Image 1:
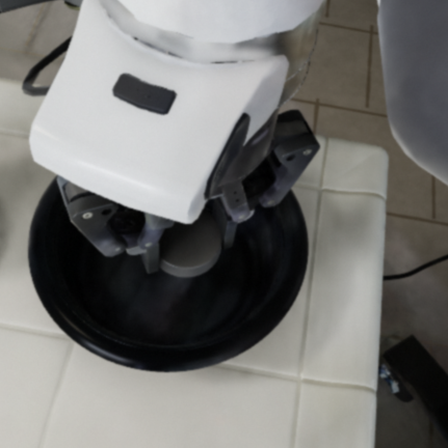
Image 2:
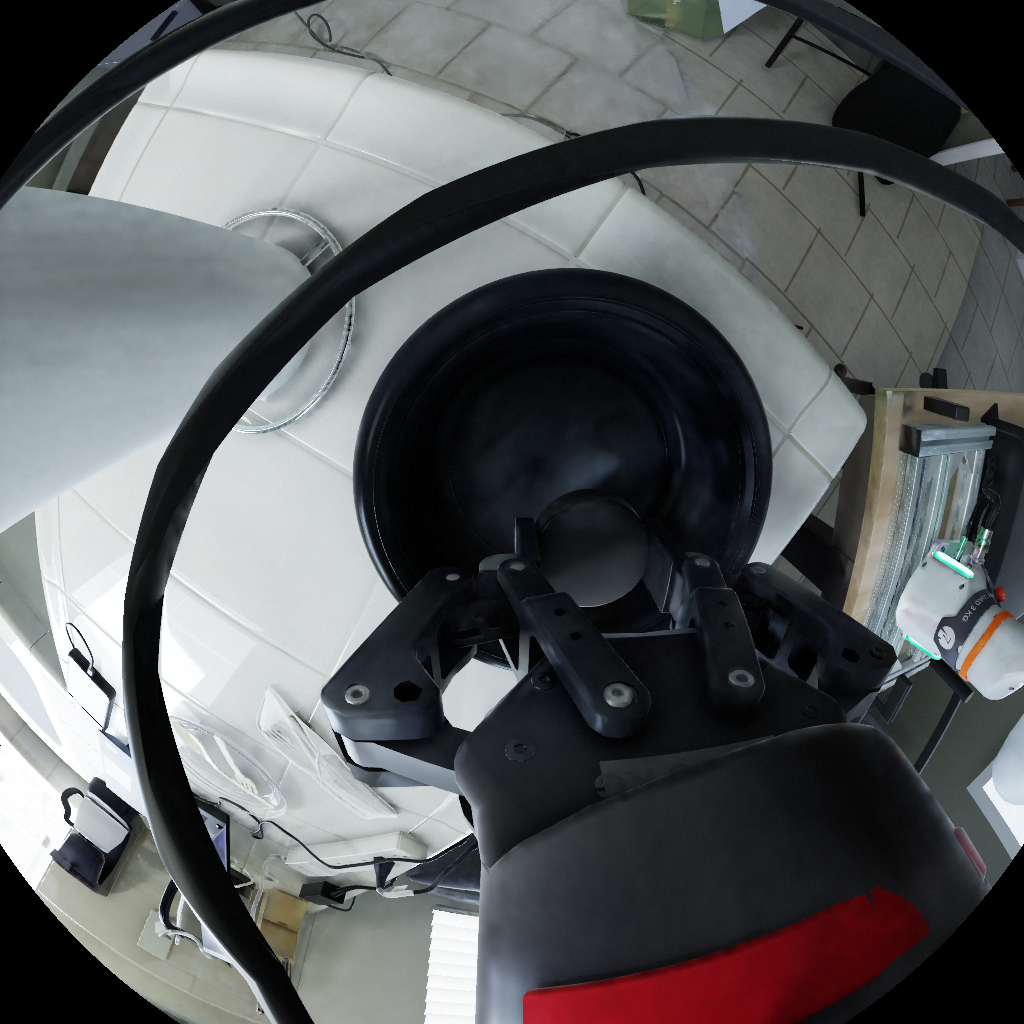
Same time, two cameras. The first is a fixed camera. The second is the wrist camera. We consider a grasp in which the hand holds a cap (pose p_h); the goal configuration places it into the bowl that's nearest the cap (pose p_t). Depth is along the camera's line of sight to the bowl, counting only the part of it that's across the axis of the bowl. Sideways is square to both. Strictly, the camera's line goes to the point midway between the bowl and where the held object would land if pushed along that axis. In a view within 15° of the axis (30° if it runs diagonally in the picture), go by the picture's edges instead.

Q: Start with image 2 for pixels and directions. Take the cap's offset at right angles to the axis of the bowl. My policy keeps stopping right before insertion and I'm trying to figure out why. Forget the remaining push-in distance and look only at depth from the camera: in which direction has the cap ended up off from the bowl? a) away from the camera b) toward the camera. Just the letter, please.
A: a
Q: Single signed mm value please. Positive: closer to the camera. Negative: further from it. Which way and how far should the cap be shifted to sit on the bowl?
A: 15.3
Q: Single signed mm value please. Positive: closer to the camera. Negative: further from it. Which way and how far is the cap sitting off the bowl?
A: -15.3
